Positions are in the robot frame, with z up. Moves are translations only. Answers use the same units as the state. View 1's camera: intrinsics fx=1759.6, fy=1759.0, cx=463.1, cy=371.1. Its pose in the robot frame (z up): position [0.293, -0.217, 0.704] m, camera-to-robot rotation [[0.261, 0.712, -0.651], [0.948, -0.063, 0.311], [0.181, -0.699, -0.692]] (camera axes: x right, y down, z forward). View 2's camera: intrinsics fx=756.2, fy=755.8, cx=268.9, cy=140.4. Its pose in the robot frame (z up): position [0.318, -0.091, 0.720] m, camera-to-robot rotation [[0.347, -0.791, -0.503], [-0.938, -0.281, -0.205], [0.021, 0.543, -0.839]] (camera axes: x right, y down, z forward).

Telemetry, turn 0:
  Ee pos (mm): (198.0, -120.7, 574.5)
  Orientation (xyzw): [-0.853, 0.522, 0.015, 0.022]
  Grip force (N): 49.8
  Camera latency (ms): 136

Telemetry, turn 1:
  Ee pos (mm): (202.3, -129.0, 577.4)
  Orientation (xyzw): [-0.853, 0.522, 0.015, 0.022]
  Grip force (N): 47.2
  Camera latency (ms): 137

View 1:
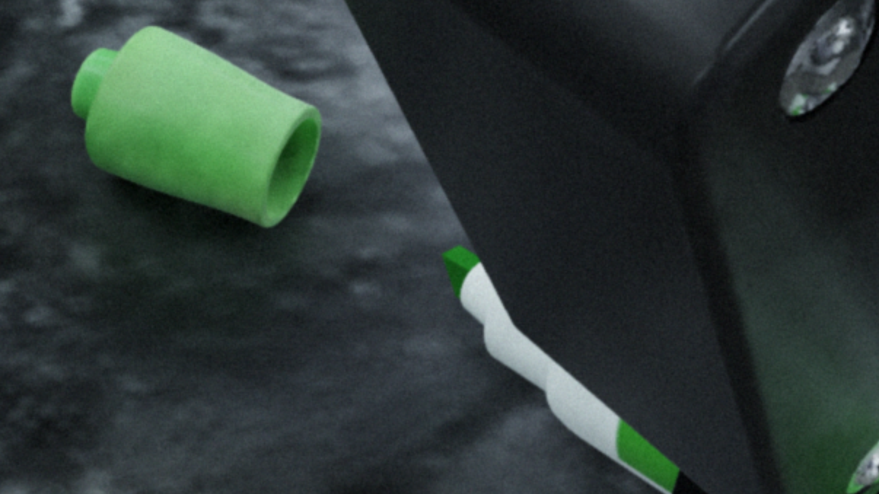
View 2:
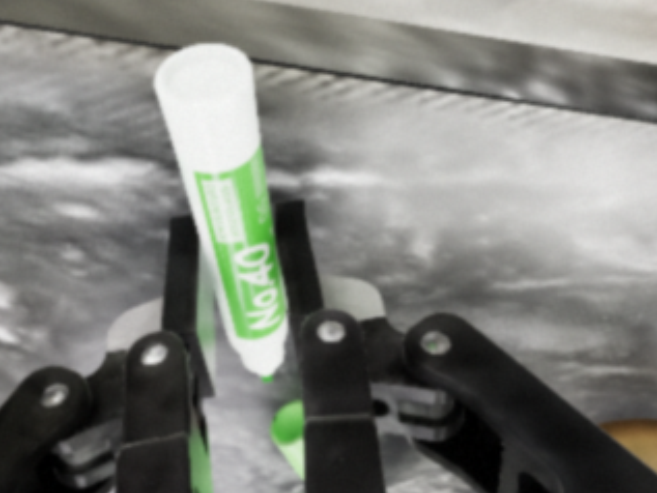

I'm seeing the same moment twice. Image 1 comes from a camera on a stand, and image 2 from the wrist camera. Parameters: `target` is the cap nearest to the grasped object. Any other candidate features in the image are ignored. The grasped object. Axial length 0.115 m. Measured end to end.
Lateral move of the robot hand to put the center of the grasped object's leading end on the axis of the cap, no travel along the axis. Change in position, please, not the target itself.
(-4.1, 3.3, -1.3)

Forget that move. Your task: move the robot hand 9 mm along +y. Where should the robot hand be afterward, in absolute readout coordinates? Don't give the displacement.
(202.3, -120.0, 577.4)
